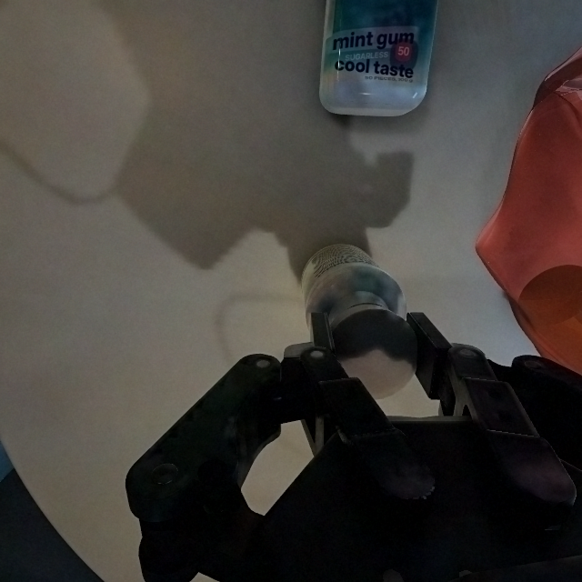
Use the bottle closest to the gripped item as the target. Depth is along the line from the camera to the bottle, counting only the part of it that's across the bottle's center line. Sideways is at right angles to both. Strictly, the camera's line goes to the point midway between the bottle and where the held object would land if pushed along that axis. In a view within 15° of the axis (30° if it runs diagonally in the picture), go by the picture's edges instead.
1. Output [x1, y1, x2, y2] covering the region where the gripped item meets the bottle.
[300, 300, 430, 430]
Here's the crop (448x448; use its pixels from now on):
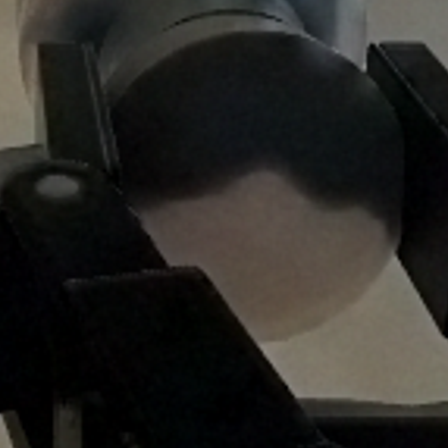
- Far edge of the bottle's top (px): [267, 197]
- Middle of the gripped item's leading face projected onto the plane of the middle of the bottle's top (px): [207, 114]
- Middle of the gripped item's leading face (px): [230, 162]
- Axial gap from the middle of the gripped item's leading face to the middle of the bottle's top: 15.3 mm
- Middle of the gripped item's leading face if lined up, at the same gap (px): [249, 158]
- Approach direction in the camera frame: [-0.02, -0.30, 0.95]
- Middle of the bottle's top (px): [224, 110]
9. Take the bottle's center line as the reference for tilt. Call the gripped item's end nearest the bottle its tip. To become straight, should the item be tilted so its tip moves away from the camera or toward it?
It should be tilted so its tip moves toward the camera.
